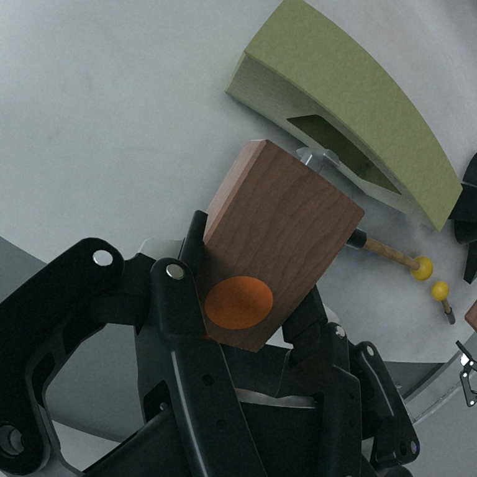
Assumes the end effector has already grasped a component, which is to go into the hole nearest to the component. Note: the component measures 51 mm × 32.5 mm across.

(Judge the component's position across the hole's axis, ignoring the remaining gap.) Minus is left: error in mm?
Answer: -9.9 mm
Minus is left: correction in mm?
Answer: 9.9 mm
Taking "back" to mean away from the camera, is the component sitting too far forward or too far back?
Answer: too far forward
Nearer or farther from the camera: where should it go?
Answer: farther
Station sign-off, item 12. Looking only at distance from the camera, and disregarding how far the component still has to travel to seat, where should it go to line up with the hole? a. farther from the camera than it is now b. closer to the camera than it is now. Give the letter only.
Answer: a
